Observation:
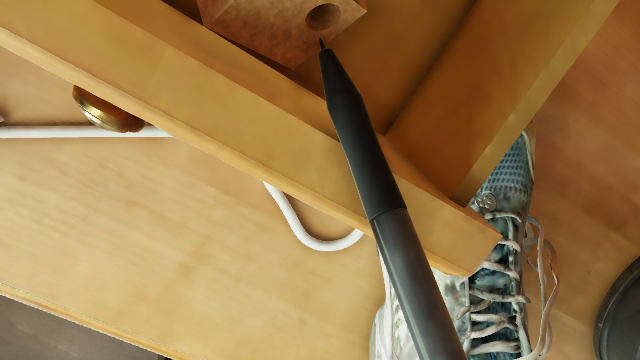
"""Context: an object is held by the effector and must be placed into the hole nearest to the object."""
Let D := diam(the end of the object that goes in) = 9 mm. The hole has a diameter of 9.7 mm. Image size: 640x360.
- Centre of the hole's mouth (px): (323, 17)
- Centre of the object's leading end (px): (319, 38)
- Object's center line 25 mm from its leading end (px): (351, 118)
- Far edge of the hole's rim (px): (327, 28)
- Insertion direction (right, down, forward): [-0.30, -0.87, 0.39]
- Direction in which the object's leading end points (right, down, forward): [-0.31, -0.87, 0.38]
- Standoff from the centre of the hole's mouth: 3.8 mm
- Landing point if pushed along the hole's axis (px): (315, 26)
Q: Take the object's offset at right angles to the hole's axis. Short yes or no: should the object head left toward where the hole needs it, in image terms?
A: No
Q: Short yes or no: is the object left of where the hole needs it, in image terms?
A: Yes
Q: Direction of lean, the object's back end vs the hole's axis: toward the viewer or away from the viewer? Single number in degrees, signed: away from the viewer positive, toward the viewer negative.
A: 0
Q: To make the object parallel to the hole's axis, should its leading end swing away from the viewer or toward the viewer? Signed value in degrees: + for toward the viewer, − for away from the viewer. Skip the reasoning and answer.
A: 0
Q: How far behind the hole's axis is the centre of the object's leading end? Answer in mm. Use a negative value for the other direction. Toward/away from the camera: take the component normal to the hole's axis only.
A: 2.2
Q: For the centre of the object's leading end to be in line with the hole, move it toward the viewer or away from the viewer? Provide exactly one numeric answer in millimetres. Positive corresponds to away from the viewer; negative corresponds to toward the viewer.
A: -2.2
